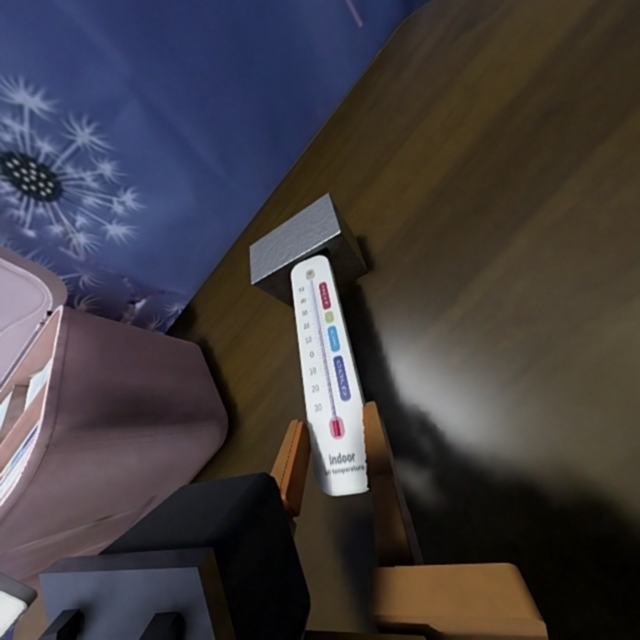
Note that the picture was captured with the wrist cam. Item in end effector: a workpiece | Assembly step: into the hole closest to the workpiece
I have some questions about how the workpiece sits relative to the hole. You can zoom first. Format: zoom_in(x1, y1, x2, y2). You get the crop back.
zoom_in(210, 210, 430, 430)
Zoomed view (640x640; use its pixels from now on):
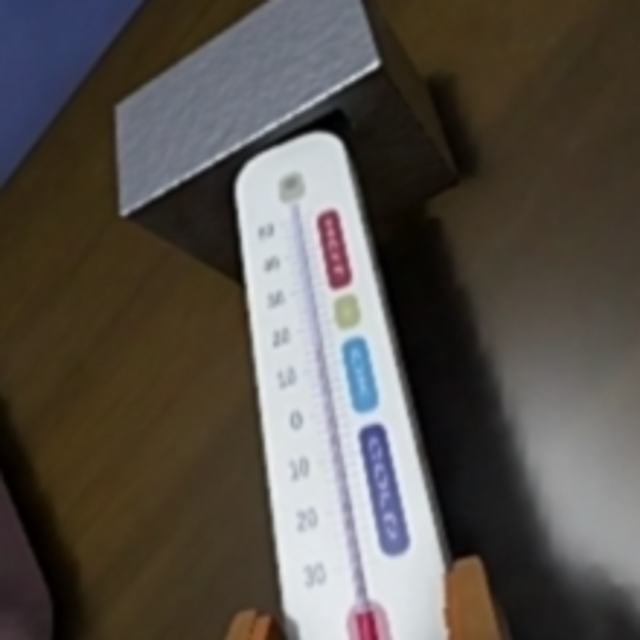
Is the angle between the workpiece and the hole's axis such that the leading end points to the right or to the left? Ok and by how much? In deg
right, 1°
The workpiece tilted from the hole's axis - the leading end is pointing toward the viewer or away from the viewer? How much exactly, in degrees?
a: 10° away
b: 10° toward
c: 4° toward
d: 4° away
d
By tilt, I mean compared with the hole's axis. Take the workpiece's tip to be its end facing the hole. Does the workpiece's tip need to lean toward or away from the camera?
It needs to lean toward the camera.
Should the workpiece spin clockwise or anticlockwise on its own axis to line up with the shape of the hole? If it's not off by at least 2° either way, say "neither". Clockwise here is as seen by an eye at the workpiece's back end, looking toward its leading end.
anticlockwise
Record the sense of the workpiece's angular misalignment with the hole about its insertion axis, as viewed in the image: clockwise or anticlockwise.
clockwise
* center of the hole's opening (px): [295, 145]
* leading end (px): [289, 152]
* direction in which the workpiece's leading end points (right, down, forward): [-0.15, -0.85, 0.51]
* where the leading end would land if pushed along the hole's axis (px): [288, 146]
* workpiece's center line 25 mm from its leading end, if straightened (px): [305, 228]
